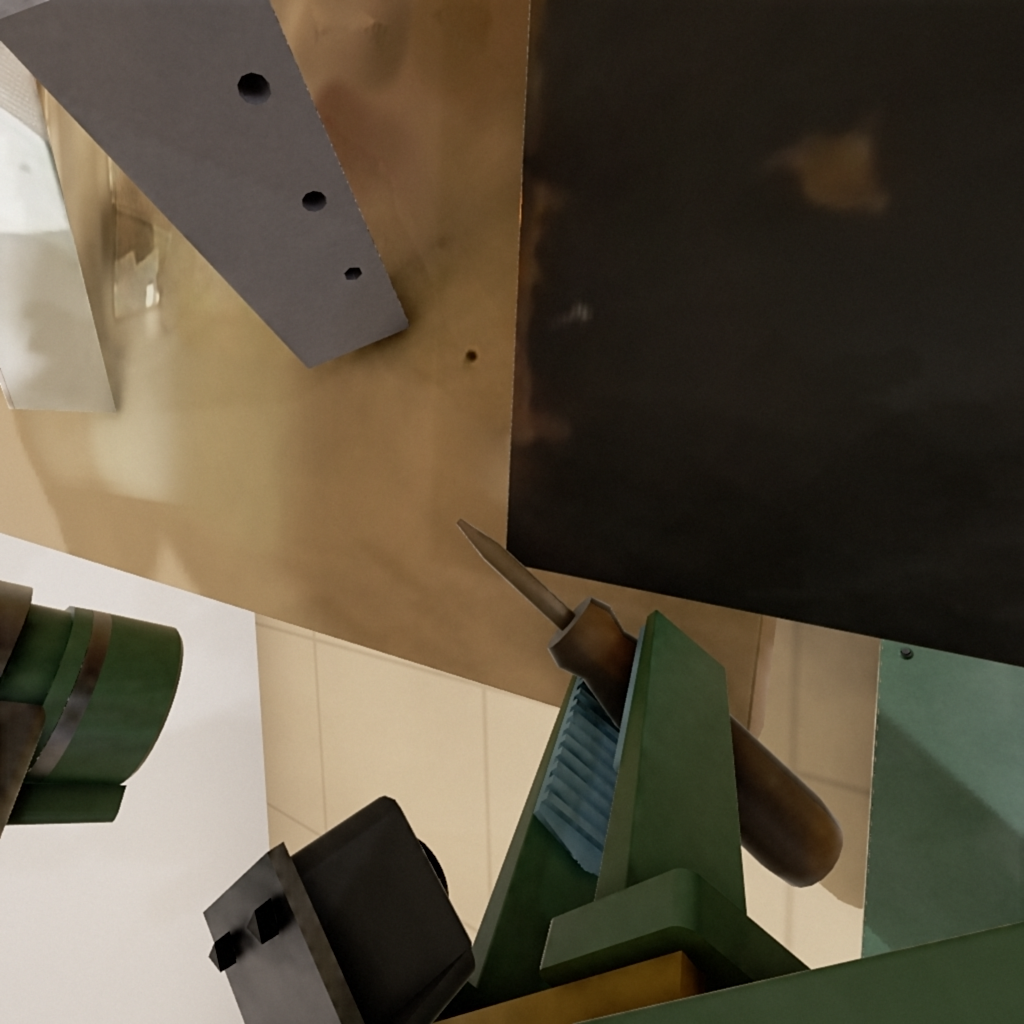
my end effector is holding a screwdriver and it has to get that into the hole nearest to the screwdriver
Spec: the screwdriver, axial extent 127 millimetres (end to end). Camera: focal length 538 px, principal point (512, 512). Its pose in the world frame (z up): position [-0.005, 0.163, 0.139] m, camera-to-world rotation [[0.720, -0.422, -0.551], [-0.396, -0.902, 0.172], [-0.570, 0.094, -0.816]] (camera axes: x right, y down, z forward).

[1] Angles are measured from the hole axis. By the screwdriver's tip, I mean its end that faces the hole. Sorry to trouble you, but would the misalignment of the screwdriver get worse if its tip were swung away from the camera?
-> No

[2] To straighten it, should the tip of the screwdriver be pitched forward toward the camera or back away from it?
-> The tip should be pitched back away from the camera.

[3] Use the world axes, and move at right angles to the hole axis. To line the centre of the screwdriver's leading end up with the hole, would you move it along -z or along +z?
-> +z

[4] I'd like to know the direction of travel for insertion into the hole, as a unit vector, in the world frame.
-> [0.00, 1.00, 0.00]

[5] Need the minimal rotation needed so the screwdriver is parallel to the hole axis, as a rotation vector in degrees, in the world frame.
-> [-18, 0, -17]

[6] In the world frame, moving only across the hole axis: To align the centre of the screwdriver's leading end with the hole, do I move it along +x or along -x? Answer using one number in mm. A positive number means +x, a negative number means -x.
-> 2.3

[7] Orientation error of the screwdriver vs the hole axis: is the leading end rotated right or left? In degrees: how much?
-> Left, 24 deg

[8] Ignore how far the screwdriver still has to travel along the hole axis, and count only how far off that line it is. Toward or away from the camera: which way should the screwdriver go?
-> Toward the camera
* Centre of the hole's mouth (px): (314, 201)
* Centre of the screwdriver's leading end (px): (458, 520)
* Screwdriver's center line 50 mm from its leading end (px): (596, 648)
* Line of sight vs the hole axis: 46 deg
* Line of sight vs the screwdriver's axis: 83 deg
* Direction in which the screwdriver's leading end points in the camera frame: [-0.74, -0.67, 0.06]

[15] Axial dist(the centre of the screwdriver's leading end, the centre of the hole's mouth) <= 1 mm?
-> No
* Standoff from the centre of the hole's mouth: 102.5 mm
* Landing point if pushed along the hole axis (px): (330, 215)
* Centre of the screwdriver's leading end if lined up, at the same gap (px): (446, 520)
